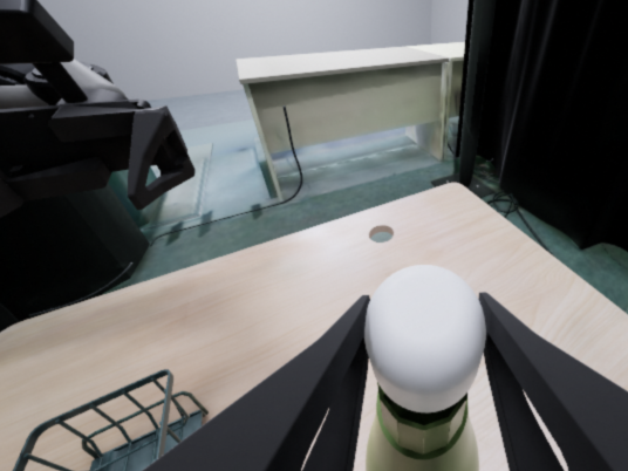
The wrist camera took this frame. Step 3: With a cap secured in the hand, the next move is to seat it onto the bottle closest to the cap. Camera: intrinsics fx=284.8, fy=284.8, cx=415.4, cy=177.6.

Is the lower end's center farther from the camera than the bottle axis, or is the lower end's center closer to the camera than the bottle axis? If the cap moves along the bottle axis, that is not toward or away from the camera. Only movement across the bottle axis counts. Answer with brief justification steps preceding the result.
Lower end at (424, 344), bottle at (422, 370)
Gap along the axis ≈ 8.9 mm
Pushed straight on, it lands at (424, 356)
Its miss has a component of 14.2 px farther from the camera
Scale that way ≈ 2.64 px/mm
Offset = 14.2 / 2.64 = 5.4 mm
Answer: farther
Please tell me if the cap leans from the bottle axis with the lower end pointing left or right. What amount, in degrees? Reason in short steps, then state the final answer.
Lower end at (424, 344)
30 mm back along its center line: (425, 306)
If it were straight, that would be at (426, 297)
The difference has a component of 0.6 px left
At about 2.95 px/mm, that's 0.6 / 2.95 = 0.2 mm
Its top leans asin(0.2 / 30) = 0° that way
Answer: 0 degrees
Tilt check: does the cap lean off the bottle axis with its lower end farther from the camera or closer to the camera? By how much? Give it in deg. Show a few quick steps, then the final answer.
Lower end at (424, 344)
30 mm back along its center line: (425, 306)
If it were straight, that would be at (426, 297)
The difference has a component of 8.7 px closer to the camera
At about 2.64 px/mm, that's 8.7 / 2.64 = 3.3 mm
Its top leans asin(3.3 / 30) = 6° that way, so its lower end points farther from the camera
Answer: farther, 6 degrees
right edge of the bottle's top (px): (470, 373)
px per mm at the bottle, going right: 2.5
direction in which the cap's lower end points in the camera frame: [0.01, 0.79, 0.62]
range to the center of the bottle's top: 13.8 cm
